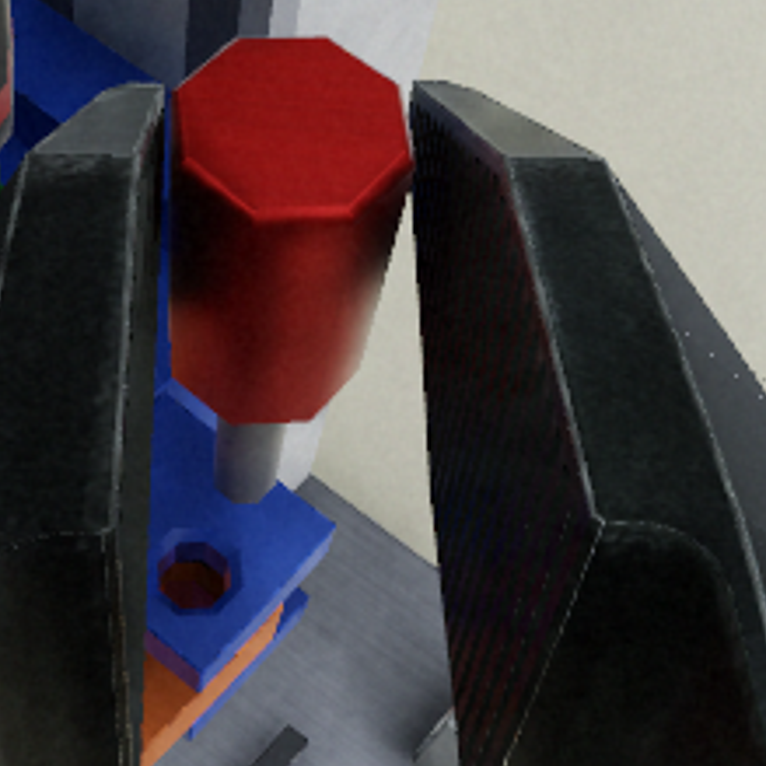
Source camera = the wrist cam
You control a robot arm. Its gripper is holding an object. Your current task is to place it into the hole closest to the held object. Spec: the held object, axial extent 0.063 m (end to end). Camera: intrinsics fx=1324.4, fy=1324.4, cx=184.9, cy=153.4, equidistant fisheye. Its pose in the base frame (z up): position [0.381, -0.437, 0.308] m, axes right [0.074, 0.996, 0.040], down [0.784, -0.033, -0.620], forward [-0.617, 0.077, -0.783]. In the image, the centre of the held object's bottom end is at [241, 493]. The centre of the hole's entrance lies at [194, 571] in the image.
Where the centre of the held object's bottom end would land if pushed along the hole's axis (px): [238, 510]
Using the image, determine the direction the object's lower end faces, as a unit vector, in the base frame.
[-0.04, 0.03, -1.00]
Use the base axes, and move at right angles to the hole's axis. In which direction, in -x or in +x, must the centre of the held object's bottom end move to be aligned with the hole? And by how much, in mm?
+x, 6.6 mm
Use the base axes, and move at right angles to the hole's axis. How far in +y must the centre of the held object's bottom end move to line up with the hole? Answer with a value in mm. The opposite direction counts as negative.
-5.1
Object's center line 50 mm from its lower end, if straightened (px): [294, 207]
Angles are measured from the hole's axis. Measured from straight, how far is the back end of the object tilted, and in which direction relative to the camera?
3°, toward the camera
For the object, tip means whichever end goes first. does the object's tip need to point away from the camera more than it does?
no
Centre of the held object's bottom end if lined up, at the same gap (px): [196, 555]
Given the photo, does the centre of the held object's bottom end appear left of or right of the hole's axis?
Right
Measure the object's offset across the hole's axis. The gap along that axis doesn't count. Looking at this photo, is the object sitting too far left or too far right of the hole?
It's sitting too far right.
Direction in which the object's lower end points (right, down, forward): [-0.01, 0.59, 0.81]
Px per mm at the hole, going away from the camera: 9.0
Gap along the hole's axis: 4.5 mm
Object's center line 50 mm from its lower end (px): [278, 231]
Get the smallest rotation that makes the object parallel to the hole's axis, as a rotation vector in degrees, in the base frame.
[-2, -2, 0]
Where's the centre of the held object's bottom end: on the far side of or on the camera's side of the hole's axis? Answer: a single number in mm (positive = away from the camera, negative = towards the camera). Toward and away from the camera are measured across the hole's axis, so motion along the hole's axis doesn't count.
7.7
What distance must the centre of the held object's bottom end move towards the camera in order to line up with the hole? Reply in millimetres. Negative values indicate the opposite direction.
7.7
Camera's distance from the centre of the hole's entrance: 13.9 cm
